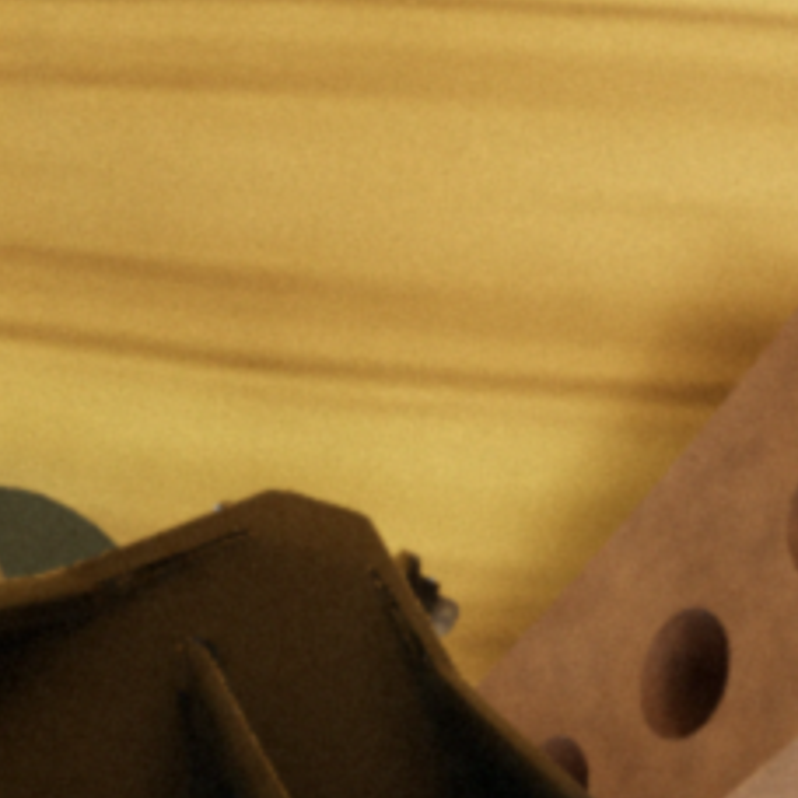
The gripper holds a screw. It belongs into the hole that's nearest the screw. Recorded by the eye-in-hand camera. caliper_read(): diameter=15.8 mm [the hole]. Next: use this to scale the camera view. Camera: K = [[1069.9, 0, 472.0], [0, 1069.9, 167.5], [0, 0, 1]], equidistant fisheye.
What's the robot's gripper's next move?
Tilt the screw's rear end 7 degrees down in the image and 7 degrees toward the camera, pivoting on its leading end. Move the screw 5.4 mm toward the camera. Then slide it straight in.
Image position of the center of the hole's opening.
(682, 673)
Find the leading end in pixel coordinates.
(451, 620)
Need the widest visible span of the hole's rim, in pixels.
137
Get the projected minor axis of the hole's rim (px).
86
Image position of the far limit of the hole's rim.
(642, 665)
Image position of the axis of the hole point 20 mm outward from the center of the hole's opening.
(535, 639)
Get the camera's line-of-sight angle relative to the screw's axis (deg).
72
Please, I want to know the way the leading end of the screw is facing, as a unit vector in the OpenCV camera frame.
[0.87, 0.47, 0.15]
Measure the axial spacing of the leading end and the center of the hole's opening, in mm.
27.3
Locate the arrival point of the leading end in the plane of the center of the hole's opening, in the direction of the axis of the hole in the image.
(654, 669)
